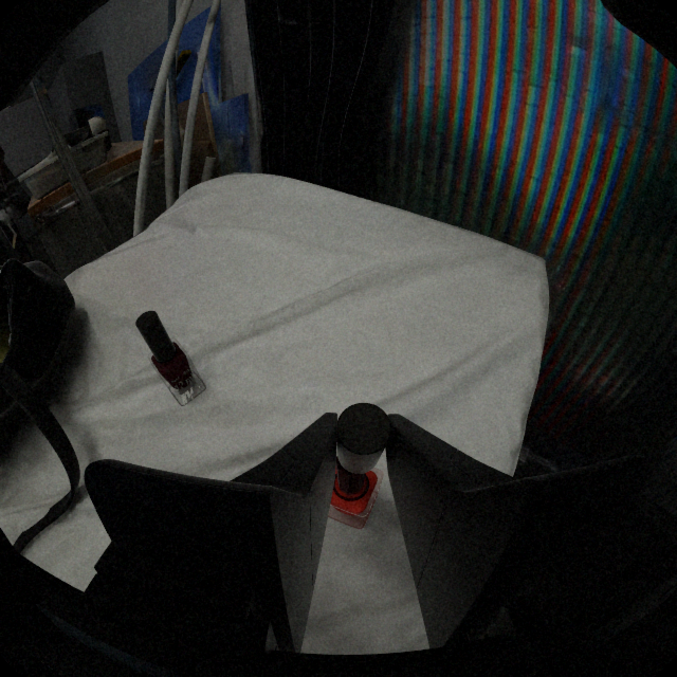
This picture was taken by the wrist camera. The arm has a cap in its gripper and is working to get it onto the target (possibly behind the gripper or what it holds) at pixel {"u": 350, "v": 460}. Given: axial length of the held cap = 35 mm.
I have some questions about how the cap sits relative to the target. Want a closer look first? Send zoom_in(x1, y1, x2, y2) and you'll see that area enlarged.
zoom_in(280, 380, 410, 510)
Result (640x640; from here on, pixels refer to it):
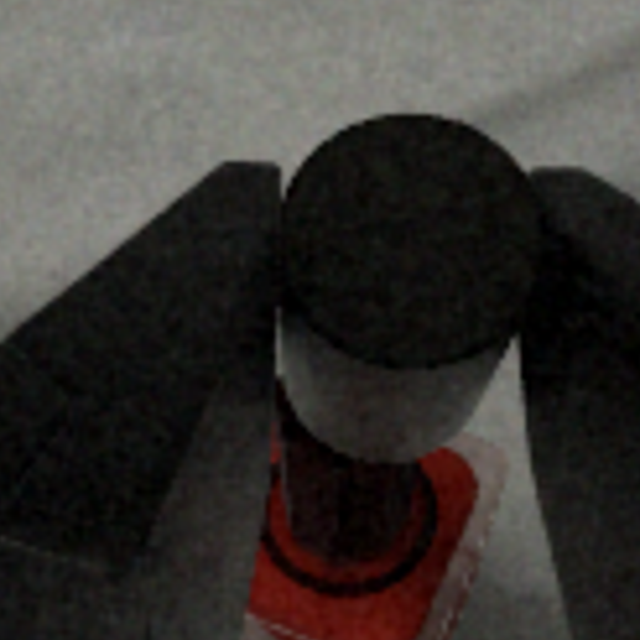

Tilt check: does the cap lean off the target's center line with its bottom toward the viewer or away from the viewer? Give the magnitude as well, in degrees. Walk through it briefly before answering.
If it were straight, the cap would be seen about 23° from end-on
It's seen about 13° from end-on
Its rear end leans 23 - 13 = 10° toward the viewer, so its bottom points away from the viewer
=> Away, 10°

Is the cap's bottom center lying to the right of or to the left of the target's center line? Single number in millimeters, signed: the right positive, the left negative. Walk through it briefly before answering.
Bottom at (385, 363), target at (347, 398)
Gap along the axis ≈ 3.6 mm
Pushed straight on, it lands at (384, 379)
Its miss has a component of 36.0 px to the right
Scale that way ≈ 12.04 px/mm
Offset = 36.0 / 12.04 = 3.0 mm
=> 3.0

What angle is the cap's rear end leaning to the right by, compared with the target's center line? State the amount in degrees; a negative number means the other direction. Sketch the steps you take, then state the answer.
Bottom at (385, 363)
30 mm back along its center line: (407, 257)
If it were straight, that would be at (395, 185)
The difference has a component of 13.6 px to the right
At about 15.49 px/mm, that's 13.6 / 15.49 = 0.9 mm
Its rear end leans asin(0.9 / 30) = 2° that way, so its bottom points to the left
=> 2

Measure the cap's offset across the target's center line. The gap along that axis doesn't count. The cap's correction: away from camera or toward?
Toward the camera.

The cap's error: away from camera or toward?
Away from the camera.
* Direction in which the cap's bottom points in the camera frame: [0.01, 0.56, 0.83]
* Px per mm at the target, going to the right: 12.1
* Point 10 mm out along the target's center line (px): (347, 352)
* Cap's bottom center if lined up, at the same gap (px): (347, 382)
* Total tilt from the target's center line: 10°
